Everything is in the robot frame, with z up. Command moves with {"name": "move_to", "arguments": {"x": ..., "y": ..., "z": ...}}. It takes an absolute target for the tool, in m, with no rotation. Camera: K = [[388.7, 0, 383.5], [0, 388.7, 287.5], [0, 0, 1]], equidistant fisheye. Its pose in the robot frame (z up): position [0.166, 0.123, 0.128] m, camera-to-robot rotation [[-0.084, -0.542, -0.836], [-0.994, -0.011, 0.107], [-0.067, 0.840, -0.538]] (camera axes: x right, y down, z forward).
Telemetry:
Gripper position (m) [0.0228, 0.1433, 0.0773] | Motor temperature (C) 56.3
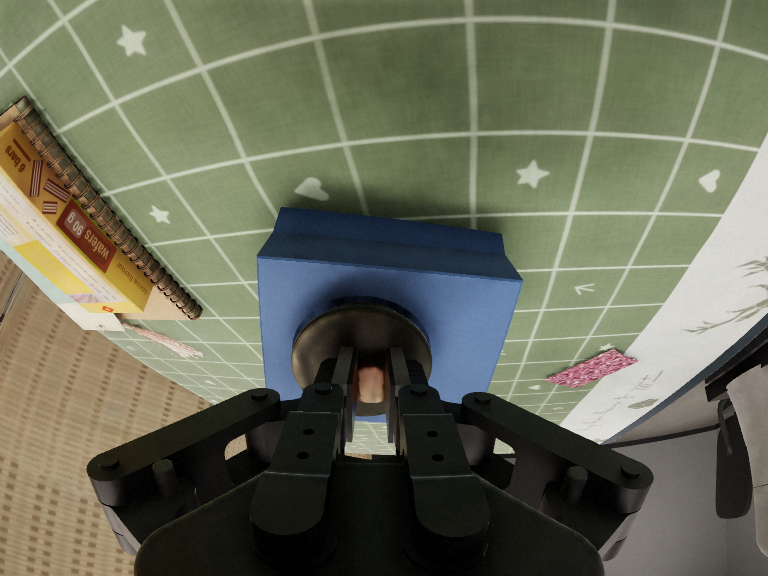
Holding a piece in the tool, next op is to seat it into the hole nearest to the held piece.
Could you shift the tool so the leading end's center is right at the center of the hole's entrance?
{"name": "move_to", "arguments": {"x": 0.0186, "y": 0.1441, "z": 0.0794}}
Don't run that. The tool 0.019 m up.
{"name": "move_to", "arguments": {"x": 0.0228, "y": 0.1433, "z": 0.0963}}
